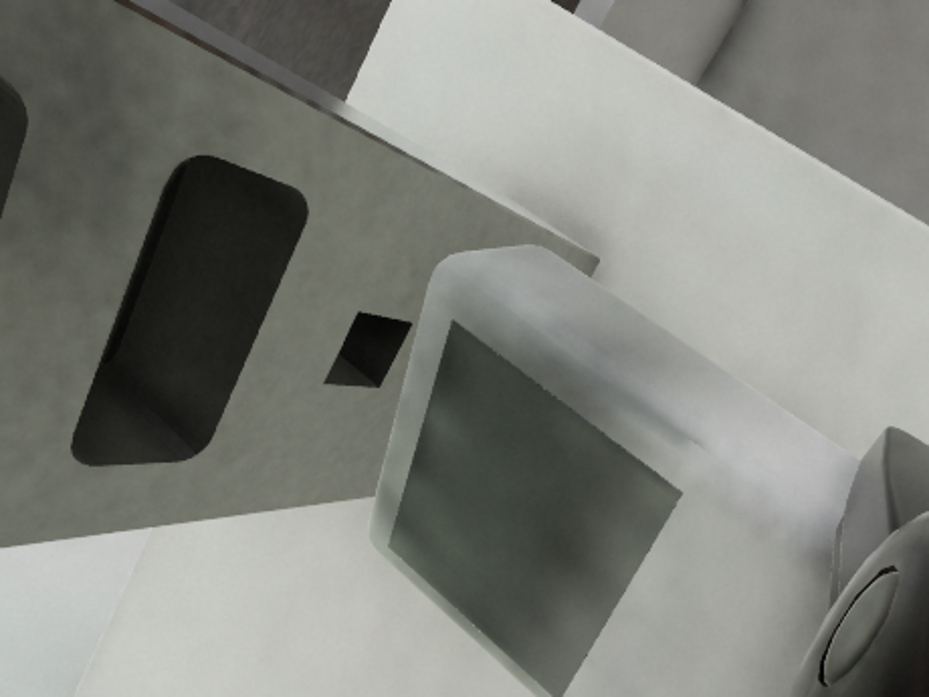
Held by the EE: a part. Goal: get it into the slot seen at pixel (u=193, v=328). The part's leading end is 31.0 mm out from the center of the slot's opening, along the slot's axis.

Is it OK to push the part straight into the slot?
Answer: No. Twist the part 19° clockwise, as seen from its tail end. Shift the part 13 mm toward the bottom of the picture and 3 mm toward the viewer. Then slide it straight in.
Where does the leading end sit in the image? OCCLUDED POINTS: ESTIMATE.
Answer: (438, 395)
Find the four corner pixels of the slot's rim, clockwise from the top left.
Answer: (180, 142), (317, 196), (202, 460), (60, 468)
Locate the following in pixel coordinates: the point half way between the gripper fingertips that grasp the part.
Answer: (825, 668)
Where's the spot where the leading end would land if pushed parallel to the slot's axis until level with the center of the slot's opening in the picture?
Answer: (276, 265)
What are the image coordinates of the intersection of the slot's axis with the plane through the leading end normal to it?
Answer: (354, 471)
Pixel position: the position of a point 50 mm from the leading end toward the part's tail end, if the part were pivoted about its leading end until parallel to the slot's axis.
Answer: (781, 669)
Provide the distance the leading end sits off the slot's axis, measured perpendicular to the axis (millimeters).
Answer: 13 mm
